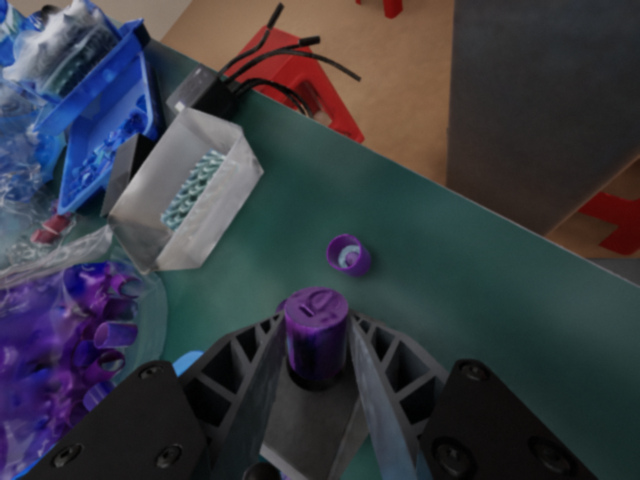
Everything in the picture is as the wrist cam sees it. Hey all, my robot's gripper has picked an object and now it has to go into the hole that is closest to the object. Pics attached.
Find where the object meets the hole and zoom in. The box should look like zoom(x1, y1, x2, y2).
zoom(230, 270, 380, 420)
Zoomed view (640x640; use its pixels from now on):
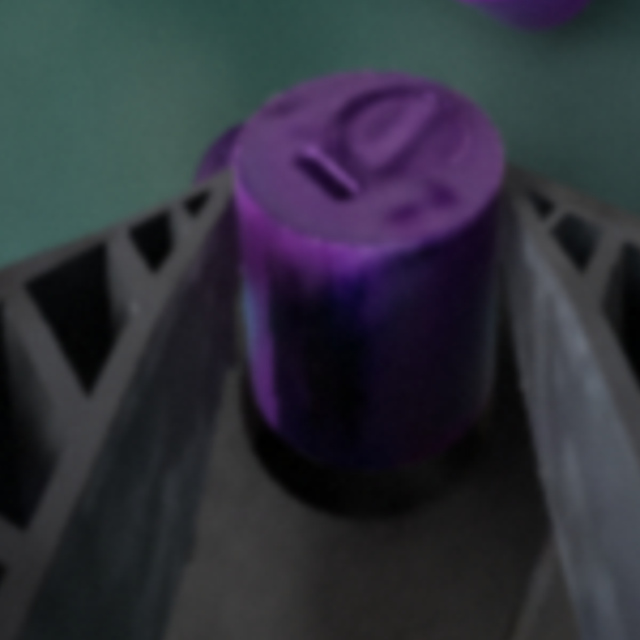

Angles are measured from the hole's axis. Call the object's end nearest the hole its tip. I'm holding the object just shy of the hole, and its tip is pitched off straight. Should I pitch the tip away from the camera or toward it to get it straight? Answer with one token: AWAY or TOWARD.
AWAY

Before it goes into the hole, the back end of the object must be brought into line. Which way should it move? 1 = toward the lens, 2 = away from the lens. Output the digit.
1

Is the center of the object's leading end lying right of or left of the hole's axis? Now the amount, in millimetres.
Right, 0.7 mm

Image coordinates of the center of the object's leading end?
(372, 360)

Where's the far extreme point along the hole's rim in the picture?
(364, 269)

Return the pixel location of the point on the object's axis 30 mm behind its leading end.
(369, 148)

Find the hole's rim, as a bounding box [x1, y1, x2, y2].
[240, 270, 492, 518]

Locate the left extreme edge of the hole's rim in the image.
(239, 385)

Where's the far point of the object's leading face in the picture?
(370, 268)

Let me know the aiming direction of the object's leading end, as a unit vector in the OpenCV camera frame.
[0.01, 0.91, 0.41]

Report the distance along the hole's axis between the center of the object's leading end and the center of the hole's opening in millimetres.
4.0 mm

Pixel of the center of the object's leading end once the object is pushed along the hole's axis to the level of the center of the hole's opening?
(372, 379)
